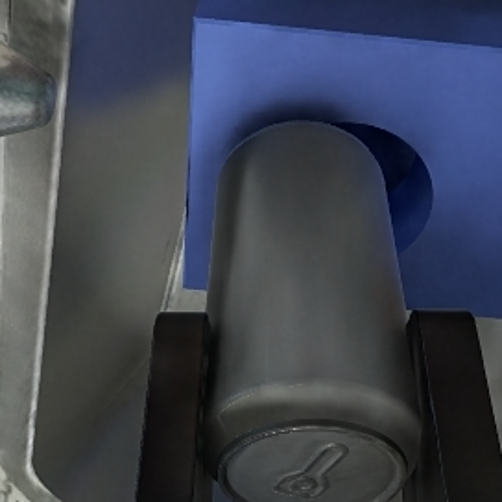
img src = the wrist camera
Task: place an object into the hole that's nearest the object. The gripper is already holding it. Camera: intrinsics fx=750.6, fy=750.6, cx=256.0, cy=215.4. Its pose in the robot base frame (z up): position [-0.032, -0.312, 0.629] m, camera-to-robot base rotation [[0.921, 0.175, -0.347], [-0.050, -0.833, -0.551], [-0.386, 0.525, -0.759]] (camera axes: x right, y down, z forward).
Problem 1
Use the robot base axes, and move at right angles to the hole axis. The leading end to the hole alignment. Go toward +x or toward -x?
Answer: +x

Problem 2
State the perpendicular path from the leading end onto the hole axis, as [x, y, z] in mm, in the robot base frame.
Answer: [7.0, -7.3, -2.8]

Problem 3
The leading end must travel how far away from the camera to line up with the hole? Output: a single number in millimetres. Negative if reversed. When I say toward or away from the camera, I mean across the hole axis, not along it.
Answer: 7.6

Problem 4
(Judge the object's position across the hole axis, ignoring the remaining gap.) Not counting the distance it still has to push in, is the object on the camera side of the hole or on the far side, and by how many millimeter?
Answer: On the camera side, 7.6 mm.

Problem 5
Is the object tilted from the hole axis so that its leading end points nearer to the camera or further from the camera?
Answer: Nearer

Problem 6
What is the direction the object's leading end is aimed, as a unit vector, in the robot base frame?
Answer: [-0.36, 0.16, -0.92]

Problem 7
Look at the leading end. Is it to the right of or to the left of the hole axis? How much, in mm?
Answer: 7.3 mm left

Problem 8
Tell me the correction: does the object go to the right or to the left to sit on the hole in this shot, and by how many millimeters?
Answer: To the right, 7.3 millimeters
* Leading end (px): (299, 184)
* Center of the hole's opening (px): (341, 202)
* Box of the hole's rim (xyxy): [251, 122, 432, 272]
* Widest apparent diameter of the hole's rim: 181 px
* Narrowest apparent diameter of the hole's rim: 149 px
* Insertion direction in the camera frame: [0.05, -0.57, 0.82]
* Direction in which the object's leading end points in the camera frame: [0.02, -0.68, 0.74]
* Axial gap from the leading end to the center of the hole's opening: 5.0 mm
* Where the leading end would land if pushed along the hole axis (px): (299, 169)
